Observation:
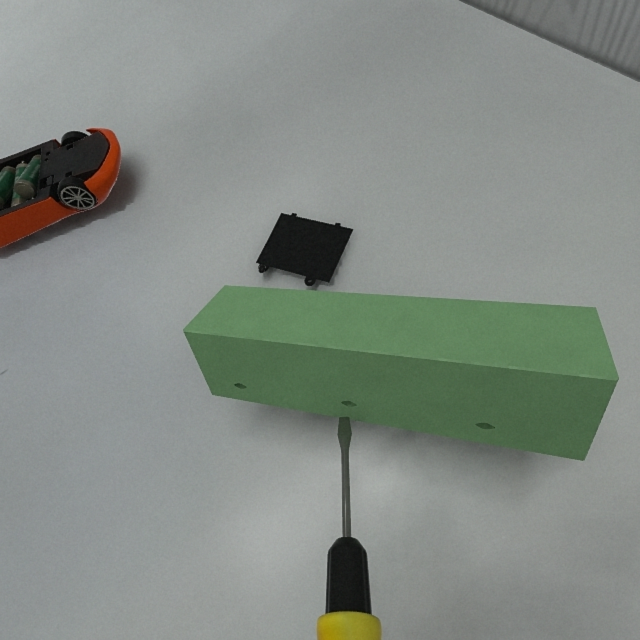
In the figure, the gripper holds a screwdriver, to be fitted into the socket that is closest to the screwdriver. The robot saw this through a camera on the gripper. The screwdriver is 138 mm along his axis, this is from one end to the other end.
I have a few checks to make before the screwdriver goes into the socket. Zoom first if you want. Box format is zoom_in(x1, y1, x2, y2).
zoom_in(280, 390, 400, 510)
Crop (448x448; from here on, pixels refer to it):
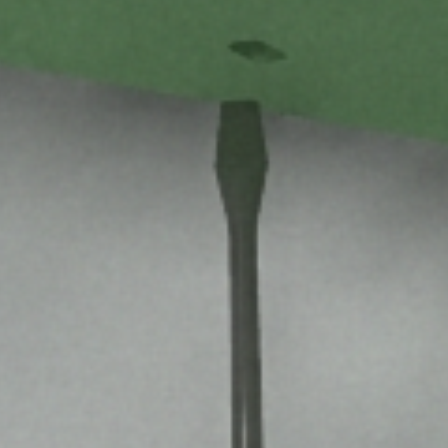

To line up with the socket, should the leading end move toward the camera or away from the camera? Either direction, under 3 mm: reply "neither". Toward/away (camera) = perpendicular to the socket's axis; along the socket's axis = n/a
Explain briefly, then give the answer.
Leading end at (239, 100), socket at (257, 51)
Gap along the axis ≈ 6.6 mm
Pushed straight in, it lands at (256, 53)
Its miss has a component of 2.4 px away from the camera
Scale that way ≈ 5.65 px/mm
Offset = 2.4 / 5.65 = 0.4 mm
=> neither

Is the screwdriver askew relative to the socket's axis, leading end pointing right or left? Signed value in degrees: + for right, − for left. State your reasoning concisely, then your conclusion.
Leading end at (239, 100)
30 mm back along its center line: (246, 375)
If it were straight, that would be at (147, 356)
The difference has a component of 99.5 px right
At about 11.15 px/mm, that's 99.5 / 11.15 = 8.9 mm
Its rear end leans asin(8.9 / 30) = 17° that way, so its leading end points left
=> -17
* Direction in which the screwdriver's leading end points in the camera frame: [0.03, -0.64, 0.77]
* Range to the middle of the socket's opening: 16.4 cm
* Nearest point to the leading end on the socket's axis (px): (240, 98)
